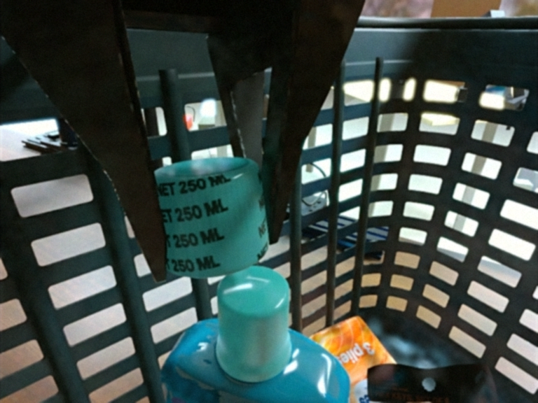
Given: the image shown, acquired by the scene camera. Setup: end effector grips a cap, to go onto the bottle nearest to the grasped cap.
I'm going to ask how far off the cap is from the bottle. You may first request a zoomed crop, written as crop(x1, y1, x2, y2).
crop(70, 90, 340, 360)
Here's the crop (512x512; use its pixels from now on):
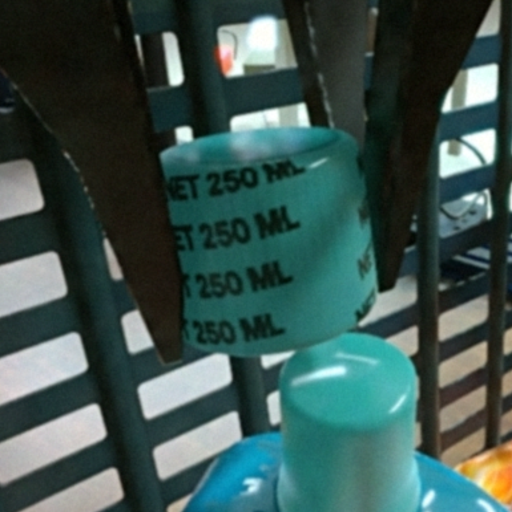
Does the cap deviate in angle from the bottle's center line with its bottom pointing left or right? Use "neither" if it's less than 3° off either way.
Right
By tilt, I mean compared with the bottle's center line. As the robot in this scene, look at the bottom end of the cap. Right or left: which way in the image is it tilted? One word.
right
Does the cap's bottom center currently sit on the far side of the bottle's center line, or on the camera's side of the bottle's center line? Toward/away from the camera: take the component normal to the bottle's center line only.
Far side
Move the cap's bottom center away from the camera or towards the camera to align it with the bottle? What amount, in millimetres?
Towards, 2 mm
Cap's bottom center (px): (278, 309)
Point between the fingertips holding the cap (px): (273, 302)
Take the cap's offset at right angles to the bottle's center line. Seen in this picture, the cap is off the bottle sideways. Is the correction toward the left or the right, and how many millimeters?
Toward the right, 11 mm
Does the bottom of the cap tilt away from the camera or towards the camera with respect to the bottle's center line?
Towards
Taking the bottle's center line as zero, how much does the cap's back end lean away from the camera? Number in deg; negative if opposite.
10
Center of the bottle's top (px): (347, 373)
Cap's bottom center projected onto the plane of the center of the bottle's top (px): (283, 369)
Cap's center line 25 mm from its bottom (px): (258, 163)
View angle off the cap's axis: 64°
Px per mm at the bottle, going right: 5.7
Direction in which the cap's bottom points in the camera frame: [0.07, 0.95, 0.31]
